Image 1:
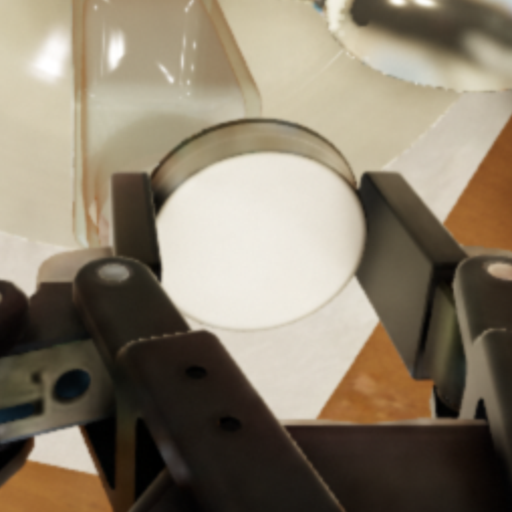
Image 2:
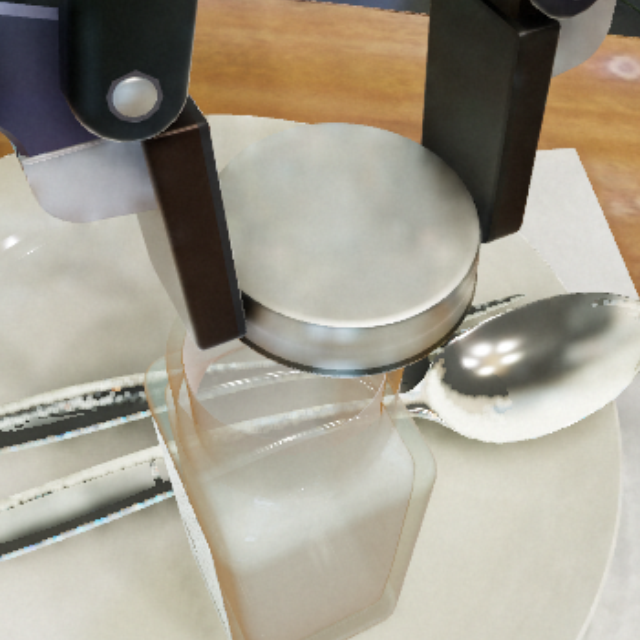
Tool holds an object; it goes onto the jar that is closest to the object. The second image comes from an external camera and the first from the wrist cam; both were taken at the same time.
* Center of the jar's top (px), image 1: x=175, y=228
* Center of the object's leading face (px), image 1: x=246, y=215
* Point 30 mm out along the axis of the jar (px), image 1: x=192, y=321
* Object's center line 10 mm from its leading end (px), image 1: x=255, y=243
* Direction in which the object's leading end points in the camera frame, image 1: [-0.01, -0.51, 0.86]
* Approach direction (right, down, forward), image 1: [-0.02, -0.51, 0.86]
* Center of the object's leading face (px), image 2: x=342, y=264
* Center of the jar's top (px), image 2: x=287, y=349
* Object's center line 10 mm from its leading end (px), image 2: x=344, y=221
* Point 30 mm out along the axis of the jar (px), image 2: x=283, y=217
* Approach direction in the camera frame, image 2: [-0.12, 0.54, 0.83]
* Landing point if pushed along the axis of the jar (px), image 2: x=340, y=288
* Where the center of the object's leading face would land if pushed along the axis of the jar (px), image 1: x=240, y=198
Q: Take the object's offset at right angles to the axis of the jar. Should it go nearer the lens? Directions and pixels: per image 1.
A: No
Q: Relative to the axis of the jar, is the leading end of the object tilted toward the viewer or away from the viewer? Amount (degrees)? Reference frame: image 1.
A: 0.0°
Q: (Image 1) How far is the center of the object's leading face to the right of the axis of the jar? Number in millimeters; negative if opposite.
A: 14.6
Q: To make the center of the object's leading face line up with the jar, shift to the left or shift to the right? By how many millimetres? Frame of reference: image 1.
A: Left, 14.6 mm
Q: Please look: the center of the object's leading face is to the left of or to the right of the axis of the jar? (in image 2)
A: Right
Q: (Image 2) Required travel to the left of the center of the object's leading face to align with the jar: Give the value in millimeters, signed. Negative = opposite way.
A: 8.4
